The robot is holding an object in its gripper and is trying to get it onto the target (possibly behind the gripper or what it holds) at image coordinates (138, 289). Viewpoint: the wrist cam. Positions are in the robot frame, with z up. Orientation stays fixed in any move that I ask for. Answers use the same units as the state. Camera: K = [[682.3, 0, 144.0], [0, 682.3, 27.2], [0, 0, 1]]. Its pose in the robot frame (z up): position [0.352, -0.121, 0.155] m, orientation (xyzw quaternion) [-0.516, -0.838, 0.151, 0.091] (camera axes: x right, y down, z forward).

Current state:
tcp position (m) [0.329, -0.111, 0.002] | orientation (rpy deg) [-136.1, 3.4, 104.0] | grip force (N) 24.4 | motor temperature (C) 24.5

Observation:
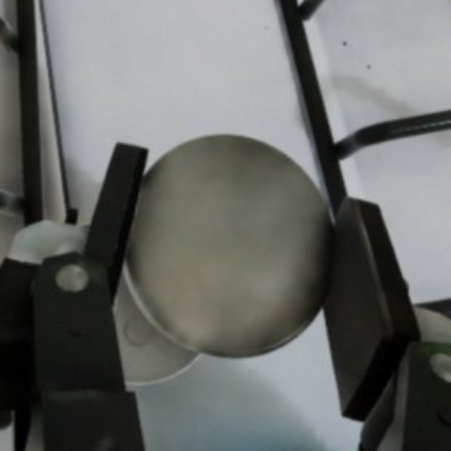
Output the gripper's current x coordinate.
0.329

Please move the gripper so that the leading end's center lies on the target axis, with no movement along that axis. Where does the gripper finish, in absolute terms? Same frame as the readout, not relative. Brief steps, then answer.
Now at [0.329, -0.111, 0.002]
Move by [0.017, -0.012, 0.000]
x: 0.329 + 0.017 = 0.346
y: -0.111 - 0.012 = -0.123
z: 0.002 + 0.000 = 0.002
Answer: [0.346, -0.123, 0.002]

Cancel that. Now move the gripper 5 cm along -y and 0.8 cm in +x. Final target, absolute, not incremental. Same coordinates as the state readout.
[0.337, -0.161, 0.002]
